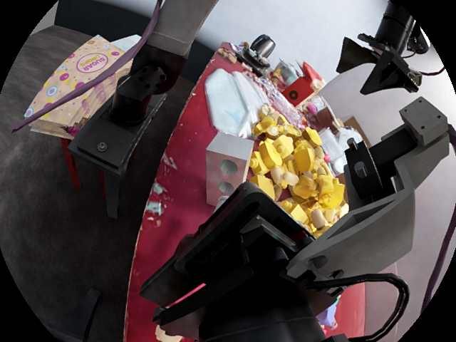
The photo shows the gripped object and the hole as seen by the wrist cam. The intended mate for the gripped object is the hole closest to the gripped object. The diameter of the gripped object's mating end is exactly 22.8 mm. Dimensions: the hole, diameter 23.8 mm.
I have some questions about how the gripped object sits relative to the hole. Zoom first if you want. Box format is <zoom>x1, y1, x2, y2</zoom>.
<zoom>200, 140, 300, 240</zoom>
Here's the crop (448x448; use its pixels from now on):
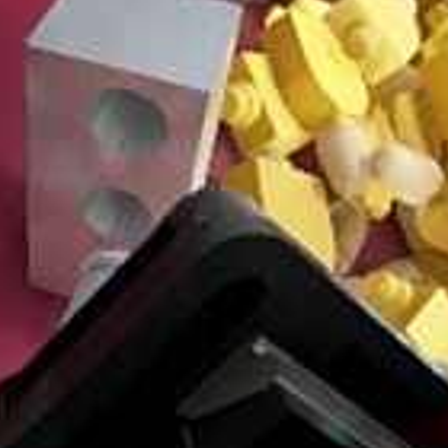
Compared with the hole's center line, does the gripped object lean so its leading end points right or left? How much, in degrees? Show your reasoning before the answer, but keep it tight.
Leading end at (124, 275)
10 mm back along its center line: (112, 303)
If it were straight, that would be at (113, 303)
The difference has a component of 0.4 px left
At about 3.71 px/mm, that's 0.4 / 3.71 = 0.1 mm
Its back end leans asin(0.1 / 10) = 1° that way, so its leading end points right
Answer: 1° right
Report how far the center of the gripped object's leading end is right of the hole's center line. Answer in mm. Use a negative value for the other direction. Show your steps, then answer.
Leading end at (124, 275), hole at (116, 214)
Gap along the axis ≈ 25.6 mm
Pushed straight in, it lands at (150, 211)
Its miss has a component of 30.0 px right
Scale that way ≈ 3.29 px/mm
Offset = 30.0 / 3.29 = 9.1 mm
Answer: 9.1
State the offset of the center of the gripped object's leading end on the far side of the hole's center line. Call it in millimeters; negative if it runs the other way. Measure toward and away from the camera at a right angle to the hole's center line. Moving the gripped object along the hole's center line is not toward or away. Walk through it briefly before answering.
Leading end at (124, 275), hole at (116, 214)
Gap along the axis ≈ 25.6 mm
Pushed straight in, it lands at (150, 211)
Its miss has a component of 16.4 px towards the camera
Scale that way ≈ 2.11 px/mm
Offset = 16.4 / 2.11 = 7.8 mm
Answer: -7.8
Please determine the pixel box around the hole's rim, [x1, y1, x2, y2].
[79, 186, 154, 241]
